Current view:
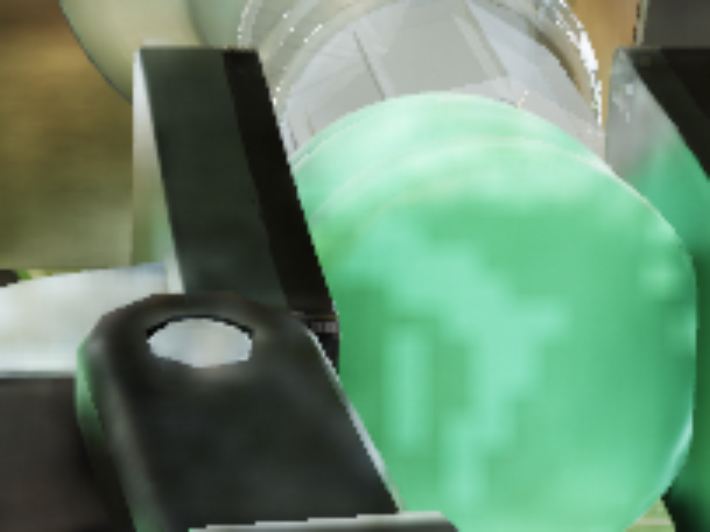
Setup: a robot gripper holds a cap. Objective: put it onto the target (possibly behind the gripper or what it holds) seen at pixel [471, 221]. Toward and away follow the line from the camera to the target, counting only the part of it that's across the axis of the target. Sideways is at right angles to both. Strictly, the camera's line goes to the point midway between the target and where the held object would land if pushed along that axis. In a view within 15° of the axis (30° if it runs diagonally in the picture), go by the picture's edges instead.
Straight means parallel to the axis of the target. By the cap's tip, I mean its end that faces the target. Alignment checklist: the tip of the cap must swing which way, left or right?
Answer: right
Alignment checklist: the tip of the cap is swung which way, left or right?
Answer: left
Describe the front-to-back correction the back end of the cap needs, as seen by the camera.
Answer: Leaning away from the camera
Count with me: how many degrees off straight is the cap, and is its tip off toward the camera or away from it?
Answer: 10 degrees, away from the camera.
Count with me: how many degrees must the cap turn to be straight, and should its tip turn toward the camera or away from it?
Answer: 10 degrees, toward the camera.
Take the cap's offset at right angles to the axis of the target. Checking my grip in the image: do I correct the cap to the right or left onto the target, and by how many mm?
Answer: Right, 4 mm
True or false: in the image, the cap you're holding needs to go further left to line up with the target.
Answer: False
